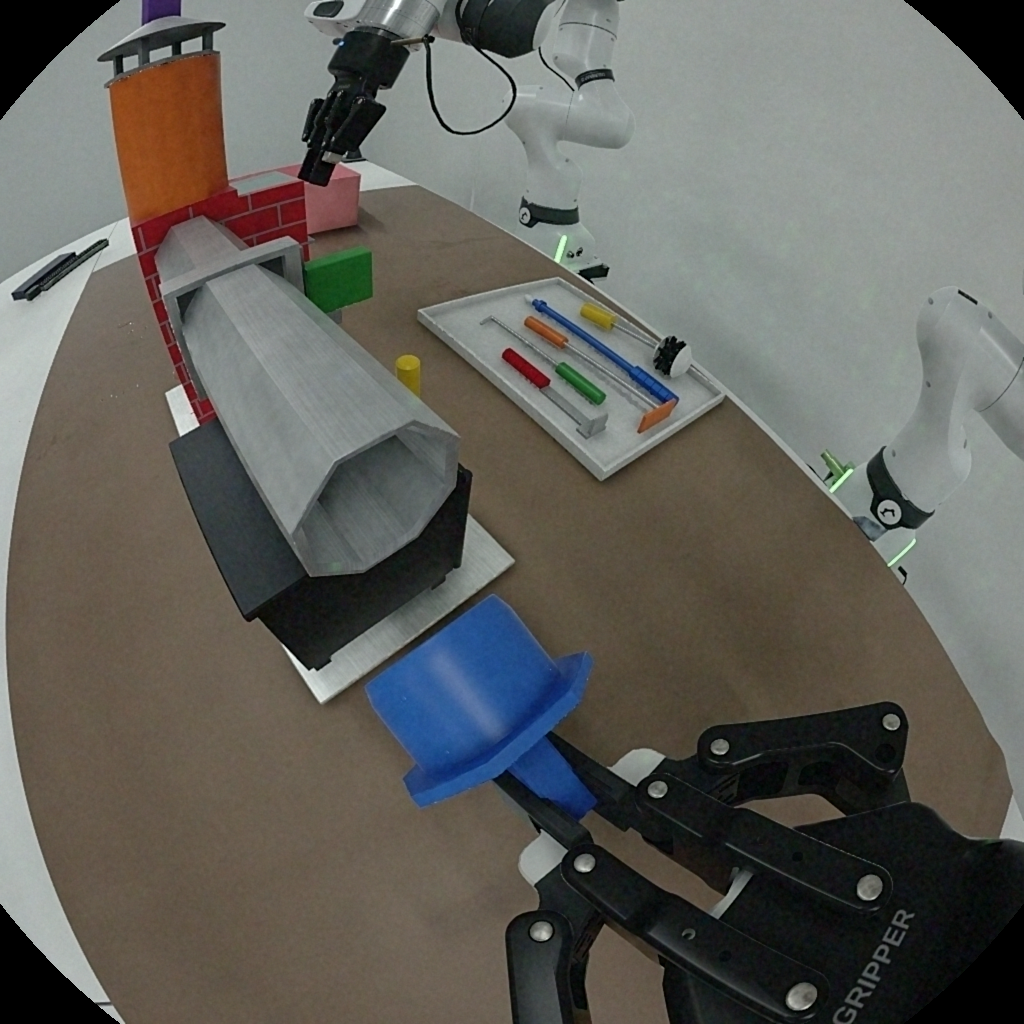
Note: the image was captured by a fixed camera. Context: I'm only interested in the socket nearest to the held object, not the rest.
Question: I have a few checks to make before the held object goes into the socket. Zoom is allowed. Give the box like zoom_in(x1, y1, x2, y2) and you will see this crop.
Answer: zoom_in(100, 340, 700, 940)
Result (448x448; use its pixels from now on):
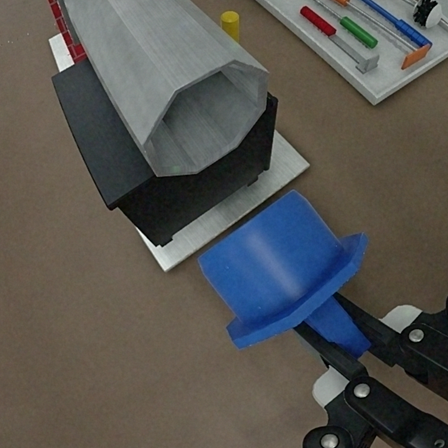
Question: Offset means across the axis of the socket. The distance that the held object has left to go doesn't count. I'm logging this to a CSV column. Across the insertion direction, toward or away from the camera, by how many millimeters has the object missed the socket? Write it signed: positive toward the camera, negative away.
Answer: -9.0
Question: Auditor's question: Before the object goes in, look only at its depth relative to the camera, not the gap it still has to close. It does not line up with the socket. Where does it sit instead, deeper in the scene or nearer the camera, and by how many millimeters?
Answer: Deeper in the scene, 9.0 mm
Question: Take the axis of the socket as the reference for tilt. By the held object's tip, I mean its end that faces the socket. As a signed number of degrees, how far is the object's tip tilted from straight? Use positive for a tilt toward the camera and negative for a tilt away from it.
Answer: +14°
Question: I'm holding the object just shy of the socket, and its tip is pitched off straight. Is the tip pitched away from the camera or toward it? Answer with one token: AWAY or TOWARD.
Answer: TOWARD
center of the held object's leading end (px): (245, 224)
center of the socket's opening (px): (212, 124)
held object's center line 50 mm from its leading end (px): (325, 323)
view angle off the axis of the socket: 59°
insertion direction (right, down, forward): [-0.68, -0.65, 0.34]
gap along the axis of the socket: 37.4 mm
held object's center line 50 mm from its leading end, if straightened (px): (337, 322)
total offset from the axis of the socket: 17.4 mm
